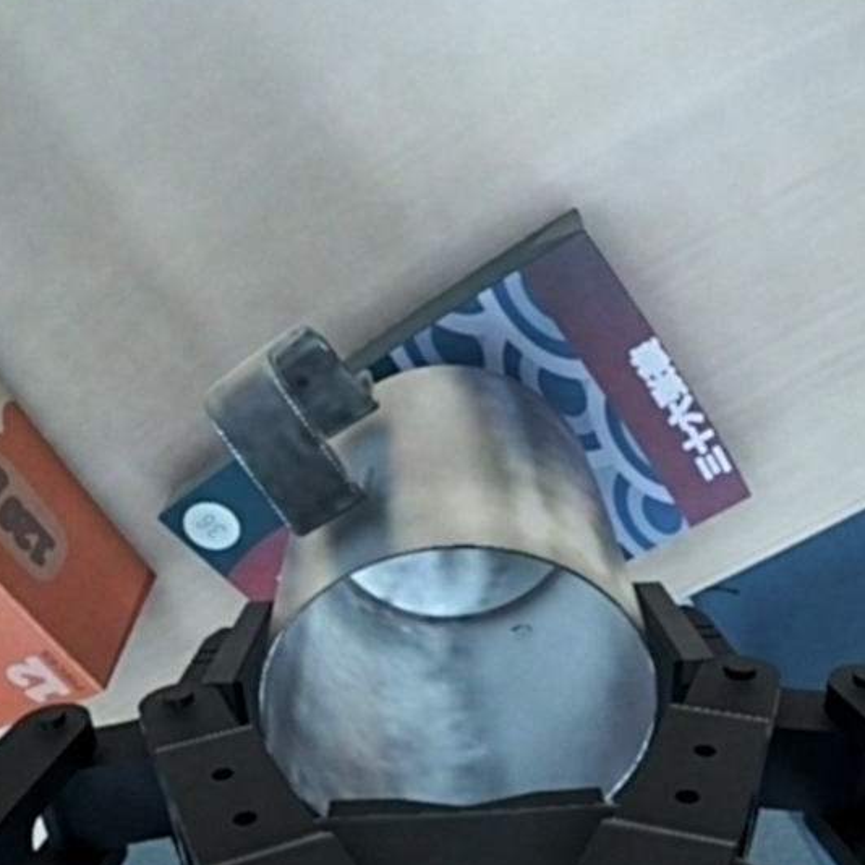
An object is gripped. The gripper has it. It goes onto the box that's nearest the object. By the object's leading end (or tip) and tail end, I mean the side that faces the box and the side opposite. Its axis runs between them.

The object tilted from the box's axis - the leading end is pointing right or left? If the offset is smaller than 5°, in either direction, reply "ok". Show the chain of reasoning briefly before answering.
Leading end at (449, 502)
50 mm back along its center line: (454, 616)
If it were straight, that would be at (450, 655)
The difference has a component of 4.4 px right
At about 5.33 px/mm, that's 4.4 / 5.33 = 0.8 mm
Its tail end leans asin(0.8 / 50) = 1° that way, so its leading end points left
Answer: ok

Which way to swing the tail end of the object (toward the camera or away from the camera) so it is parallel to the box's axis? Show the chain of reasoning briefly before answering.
If it were straight, the object would be seen about 36° from end-on
It's seen about 25° from end-on
Its tail end leans 36 - 25 = 11° toward the camera, so its leading end points away from the camera
Answer: Away

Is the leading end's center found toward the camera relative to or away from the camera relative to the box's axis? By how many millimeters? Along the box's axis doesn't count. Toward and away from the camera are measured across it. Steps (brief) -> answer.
Leading end at (449, 502), box at (452, 505)
Gap along the axis ≈ 24.9 mm
Pushed straight on, it lands at (448, 447)
Its miss has a component of 58.1 px toward the camera
Scale that way ≈ 3.07 px/mm
Offset = 58.1 / 3.07 = 18.9 mm
Answer: Toward, 18.9 mm

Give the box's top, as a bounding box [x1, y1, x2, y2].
[154, 221, 753, 696]

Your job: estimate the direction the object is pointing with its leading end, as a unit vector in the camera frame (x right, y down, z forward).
[0.00, -0.50, 0.87]

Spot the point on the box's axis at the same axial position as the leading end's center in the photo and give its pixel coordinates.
(453, 563)
